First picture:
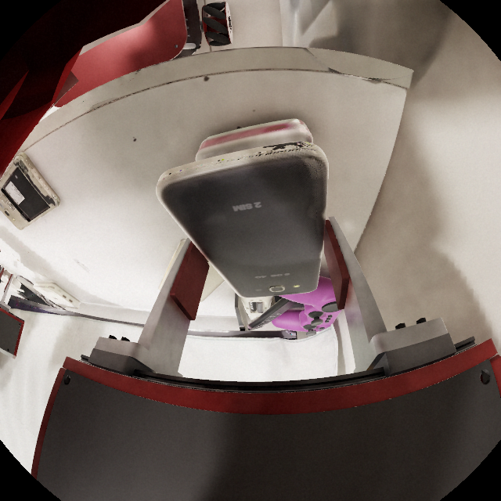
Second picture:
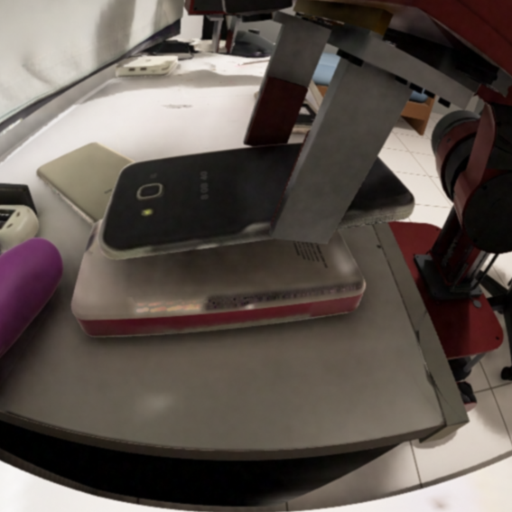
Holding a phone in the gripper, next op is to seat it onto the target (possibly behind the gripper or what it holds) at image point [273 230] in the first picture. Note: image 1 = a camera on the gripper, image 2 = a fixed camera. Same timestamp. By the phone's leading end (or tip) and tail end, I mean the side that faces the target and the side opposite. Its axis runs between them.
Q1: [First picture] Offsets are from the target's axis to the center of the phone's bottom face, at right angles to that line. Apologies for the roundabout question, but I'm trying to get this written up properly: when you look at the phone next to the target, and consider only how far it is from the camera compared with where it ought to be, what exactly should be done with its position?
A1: Move it farther from the camera
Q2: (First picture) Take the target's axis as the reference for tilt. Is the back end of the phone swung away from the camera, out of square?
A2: Yes
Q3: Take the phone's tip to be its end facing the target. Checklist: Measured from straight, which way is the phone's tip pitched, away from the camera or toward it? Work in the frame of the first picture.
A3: The tip is pitched 7° toward the camera.
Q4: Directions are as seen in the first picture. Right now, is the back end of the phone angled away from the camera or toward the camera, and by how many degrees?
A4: Away from the camera, 7 degrees
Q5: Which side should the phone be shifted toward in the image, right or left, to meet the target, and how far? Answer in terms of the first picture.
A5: Right, 7 mm
